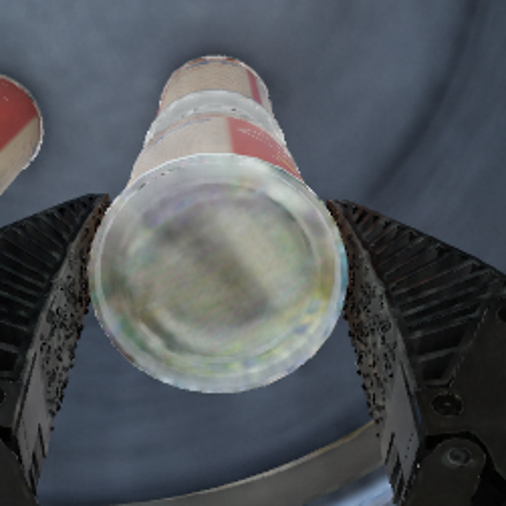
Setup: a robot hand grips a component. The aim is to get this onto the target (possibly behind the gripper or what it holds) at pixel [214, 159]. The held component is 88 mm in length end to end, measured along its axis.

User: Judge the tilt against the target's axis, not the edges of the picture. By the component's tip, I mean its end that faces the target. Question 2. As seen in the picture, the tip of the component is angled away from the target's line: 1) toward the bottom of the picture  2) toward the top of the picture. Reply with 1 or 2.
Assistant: 1
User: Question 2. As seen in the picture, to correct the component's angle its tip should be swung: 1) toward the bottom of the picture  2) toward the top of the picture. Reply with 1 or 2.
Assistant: 2
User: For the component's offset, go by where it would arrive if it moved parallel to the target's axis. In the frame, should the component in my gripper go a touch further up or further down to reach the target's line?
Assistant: down
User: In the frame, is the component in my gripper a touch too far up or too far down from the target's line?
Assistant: up
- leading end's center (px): (215, 194)
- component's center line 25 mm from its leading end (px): (215, 212)
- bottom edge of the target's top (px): (215, 226)
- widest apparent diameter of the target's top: 145 px
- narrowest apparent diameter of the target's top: 135 px
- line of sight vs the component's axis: 11 degrees
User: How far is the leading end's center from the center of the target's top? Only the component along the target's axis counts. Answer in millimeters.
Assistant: Hard to tell from this far: about 42 to 73 mm. A closer look would settle it.
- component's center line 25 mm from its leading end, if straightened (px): (215, 221)
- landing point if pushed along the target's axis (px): (215, 153)
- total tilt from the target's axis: 6 degrees
